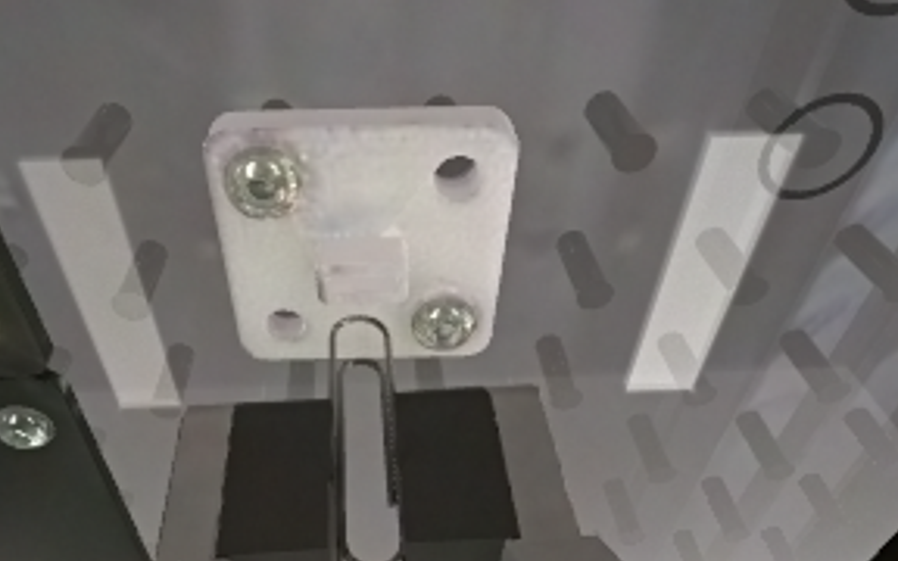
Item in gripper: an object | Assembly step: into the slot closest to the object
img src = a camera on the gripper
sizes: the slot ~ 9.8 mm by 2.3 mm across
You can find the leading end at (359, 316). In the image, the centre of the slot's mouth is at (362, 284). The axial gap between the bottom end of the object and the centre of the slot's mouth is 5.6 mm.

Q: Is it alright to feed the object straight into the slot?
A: Not yet. Roll the object 4° counterclockwise, as seen from its rear end. Move the object 0.5 mm right and 0.8 mm toward the camera. Then guide it straight in.
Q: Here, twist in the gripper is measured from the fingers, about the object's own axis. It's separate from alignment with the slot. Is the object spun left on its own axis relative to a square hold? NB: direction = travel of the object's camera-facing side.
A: no
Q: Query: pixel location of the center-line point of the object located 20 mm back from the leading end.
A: (364, 441)
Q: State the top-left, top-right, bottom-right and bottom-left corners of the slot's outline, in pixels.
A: (326, 279), (398, 277), (398, 290), (327, 292)
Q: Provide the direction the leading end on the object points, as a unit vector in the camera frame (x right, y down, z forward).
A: [-0.04, -0.67, 0.74]
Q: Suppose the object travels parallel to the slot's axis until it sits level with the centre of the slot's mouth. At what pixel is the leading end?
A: (359, 289)
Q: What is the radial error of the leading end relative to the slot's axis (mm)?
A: 0.9
